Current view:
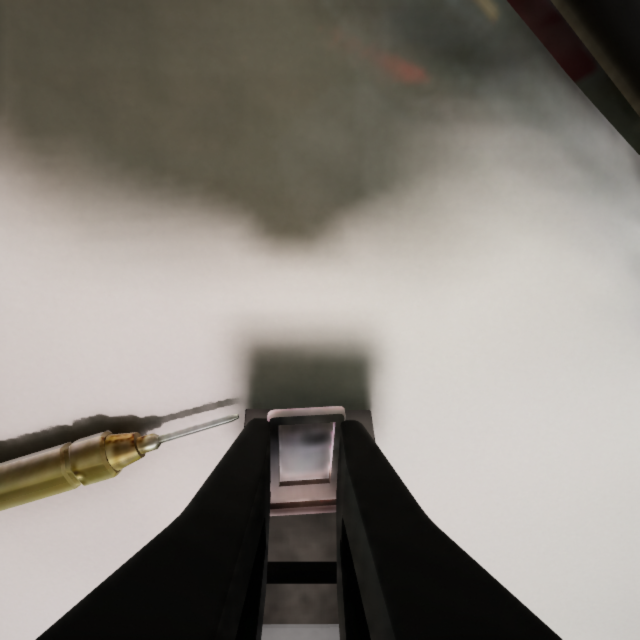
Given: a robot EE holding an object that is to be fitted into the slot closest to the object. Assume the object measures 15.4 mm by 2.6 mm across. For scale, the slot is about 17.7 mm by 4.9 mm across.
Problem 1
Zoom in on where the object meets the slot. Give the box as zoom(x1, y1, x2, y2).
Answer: zoom(160, 310, 490, 640)
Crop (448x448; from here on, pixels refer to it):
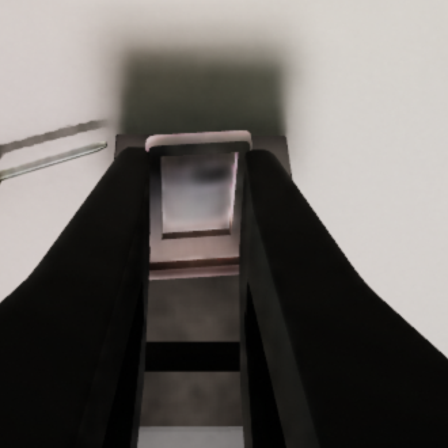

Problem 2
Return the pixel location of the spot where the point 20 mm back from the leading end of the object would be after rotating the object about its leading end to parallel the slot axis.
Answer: (199, 140)

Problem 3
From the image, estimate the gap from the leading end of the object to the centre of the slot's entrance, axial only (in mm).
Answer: 19 mm

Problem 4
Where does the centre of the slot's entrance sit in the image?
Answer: (206, 356)

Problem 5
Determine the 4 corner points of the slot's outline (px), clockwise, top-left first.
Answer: (140, 341), (271, 341), (274, 371), (139, 371)

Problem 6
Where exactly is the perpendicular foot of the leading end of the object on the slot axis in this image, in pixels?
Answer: (211, 253)

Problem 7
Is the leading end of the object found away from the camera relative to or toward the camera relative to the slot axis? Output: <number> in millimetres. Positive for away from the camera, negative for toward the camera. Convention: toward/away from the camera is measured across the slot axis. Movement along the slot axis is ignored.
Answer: -3

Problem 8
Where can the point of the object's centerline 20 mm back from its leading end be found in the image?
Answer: (188, 144)

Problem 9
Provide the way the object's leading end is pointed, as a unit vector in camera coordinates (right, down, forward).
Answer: [0.02, 0.83, 0.55]

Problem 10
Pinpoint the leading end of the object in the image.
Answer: (194, 270)

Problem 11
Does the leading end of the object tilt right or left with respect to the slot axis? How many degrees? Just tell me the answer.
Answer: right, 3 degrees

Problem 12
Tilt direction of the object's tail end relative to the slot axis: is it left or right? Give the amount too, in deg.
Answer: left, 3 degrees

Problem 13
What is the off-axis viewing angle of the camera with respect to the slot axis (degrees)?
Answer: 40 degrees

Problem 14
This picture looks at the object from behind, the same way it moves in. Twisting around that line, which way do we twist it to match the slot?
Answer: Clockwise.

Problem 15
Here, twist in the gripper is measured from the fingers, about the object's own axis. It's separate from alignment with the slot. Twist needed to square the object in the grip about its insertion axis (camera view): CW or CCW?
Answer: CW

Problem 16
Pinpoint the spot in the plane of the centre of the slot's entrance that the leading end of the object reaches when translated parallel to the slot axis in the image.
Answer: (190, 374)

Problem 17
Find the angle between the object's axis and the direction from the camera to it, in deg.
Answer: 42 degrees

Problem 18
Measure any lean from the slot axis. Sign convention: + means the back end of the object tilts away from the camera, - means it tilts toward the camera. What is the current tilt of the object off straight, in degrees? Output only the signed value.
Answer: -2

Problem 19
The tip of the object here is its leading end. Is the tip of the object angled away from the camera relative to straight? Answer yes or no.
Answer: yes

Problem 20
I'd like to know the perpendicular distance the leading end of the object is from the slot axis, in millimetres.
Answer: 4 mm
